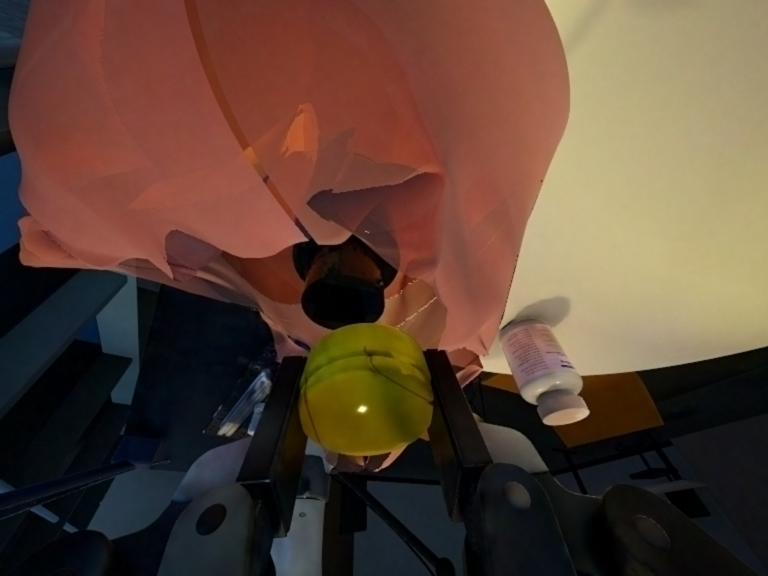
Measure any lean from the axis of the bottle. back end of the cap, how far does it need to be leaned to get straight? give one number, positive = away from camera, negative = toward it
+15°

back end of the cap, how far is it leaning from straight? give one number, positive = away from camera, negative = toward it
-15°

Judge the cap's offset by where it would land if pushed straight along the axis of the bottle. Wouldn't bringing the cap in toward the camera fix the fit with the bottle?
Yes

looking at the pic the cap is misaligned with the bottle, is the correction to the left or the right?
to the left

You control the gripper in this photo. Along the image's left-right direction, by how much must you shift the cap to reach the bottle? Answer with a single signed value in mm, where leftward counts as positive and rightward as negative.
+9 mm
